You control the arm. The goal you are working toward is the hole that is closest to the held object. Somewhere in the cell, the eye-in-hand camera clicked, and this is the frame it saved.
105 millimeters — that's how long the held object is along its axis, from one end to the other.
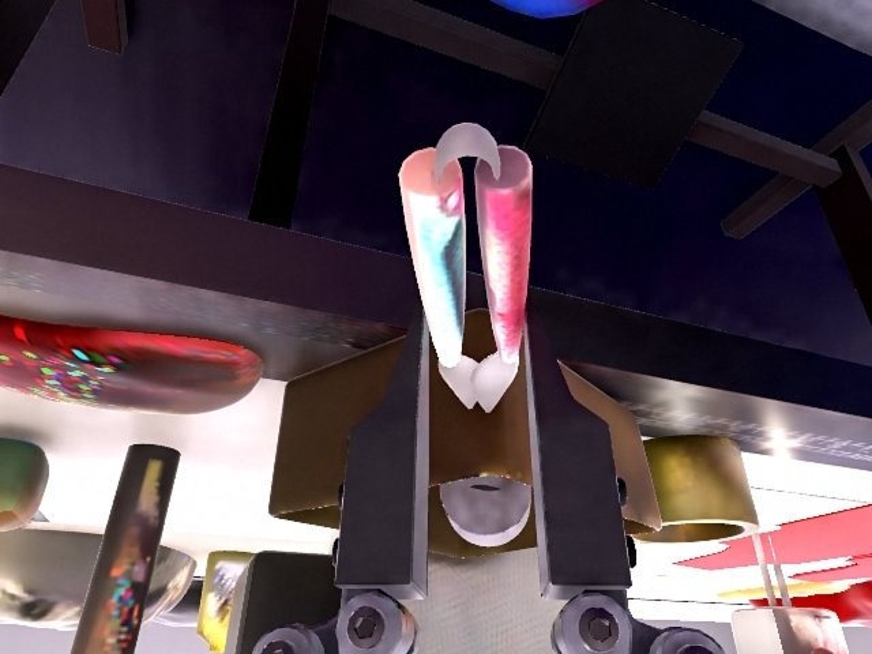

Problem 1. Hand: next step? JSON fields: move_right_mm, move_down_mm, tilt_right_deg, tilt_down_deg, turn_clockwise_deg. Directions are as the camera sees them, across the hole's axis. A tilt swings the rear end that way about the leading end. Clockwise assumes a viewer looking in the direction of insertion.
{"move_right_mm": -2.4, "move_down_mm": -0.3, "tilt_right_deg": -1, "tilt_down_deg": 1, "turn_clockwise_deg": 0}

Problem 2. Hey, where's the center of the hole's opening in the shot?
(485, 487)

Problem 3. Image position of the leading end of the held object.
(479, 410)

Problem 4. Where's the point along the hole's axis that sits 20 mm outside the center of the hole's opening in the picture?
(482, 475)

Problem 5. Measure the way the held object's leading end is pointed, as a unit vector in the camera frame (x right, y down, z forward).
[0.09, 0.51, 0.85]

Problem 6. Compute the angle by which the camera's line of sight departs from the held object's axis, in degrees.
22.6 deg

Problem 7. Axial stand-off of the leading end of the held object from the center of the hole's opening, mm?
Unclear when looking along the axis: roughly 79 to 106 mm. A look from the side would help.

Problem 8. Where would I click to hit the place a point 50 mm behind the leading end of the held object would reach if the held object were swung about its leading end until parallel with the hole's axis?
(467, 329)

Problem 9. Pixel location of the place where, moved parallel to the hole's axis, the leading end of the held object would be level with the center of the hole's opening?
(490, 488)
